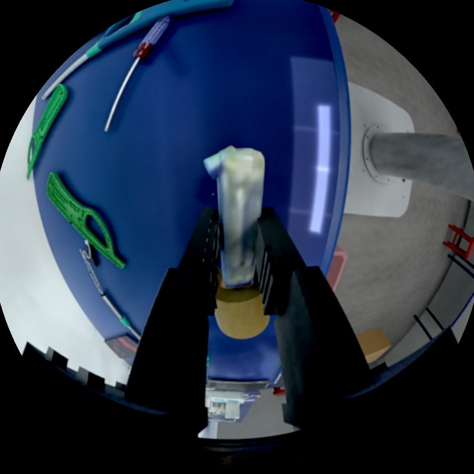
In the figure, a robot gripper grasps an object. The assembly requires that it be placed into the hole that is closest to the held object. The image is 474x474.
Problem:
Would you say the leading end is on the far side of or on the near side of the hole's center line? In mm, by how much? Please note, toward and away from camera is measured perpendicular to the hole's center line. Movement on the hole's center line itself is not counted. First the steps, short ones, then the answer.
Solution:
Leading end at [237, 281], hole at [237, 280]
Gap along the axis ≈ 1.4 mm
Pushed straight in, it lands at [238, 283]
Its miss has a component of 3.0 px to the near side
Scale that way ≈ 1.21 px/mm
Offset = 3.0 / 1.21 = 2.5 mm
=> near side, 2.5 mm
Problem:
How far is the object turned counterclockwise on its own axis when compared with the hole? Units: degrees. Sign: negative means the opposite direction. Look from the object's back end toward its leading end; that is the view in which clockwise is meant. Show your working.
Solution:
Across its leading end, its midline runs from [225, 283] to [250, 279]
Matched to the hole, that would run from [224, 281] to [250, 281]
So it's rolled about 12° counterclockwise
=> 12
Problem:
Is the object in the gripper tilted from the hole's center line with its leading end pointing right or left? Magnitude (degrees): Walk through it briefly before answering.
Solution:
Leading end at [237, 281]
50 mm back along its center line: [239, 183]
If it were straight, that would be at [222, 178]
The difference has a component of 14.3 px right
At about 2.78 px/mm, that's 14.3 / 2.78 = 5.1 mm
Its back end leans asin(5.1 / 50) = 6° that way, so its leading end points left
=> left, 6°
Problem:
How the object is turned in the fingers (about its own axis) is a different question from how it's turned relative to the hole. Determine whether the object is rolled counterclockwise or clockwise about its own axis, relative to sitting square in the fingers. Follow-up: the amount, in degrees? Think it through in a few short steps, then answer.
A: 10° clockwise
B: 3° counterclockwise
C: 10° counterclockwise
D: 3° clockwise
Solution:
Across its leading end, its midline runs from [225, 283] to [250, 279]
Square in the fingers, that would run from [224, 281] to [250, 280]
So it's rolled about 10° counterclockwise
=> C
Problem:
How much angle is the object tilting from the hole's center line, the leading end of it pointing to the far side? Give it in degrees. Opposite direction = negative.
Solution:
13
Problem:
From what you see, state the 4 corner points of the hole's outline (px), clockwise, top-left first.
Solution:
[223, 275], [251, 273], [253, 285], [222, 287]
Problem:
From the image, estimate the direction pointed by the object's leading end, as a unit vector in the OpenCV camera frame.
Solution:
[-0.01, 0.80, 0.59]
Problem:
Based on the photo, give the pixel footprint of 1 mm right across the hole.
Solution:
1.9
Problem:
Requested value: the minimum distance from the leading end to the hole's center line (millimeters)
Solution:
2.5 mm
